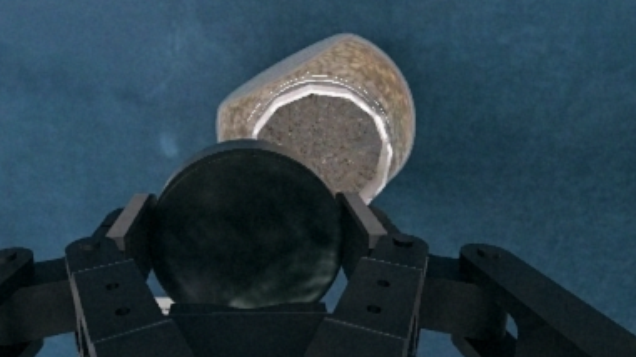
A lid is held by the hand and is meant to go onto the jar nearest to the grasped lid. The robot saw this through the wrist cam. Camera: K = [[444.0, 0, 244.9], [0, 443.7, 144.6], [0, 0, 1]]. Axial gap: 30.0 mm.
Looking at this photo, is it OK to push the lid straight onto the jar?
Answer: No. Swing the lid's back end 5.9° to the left and 3.8° away from the viewer, pivoting on its leading end. Shift the lid 26.4 mm to the right and 14.7 mm toward the viewer. Then slide it straight on.

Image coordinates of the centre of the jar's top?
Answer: (319, 160)

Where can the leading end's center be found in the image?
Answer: (246, 226)

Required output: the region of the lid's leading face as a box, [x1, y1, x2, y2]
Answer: [155, 139, 336, 306]

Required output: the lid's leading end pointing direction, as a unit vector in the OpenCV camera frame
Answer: [-0.01, -0.23, 0.97]

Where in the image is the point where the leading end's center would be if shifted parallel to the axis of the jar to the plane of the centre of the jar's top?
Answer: (252, 192)

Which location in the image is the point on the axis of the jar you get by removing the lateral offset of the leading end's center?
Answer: (324, 189)

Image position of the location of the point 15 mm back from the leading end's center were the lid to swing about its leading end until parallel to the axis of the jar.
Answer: (241, 249)
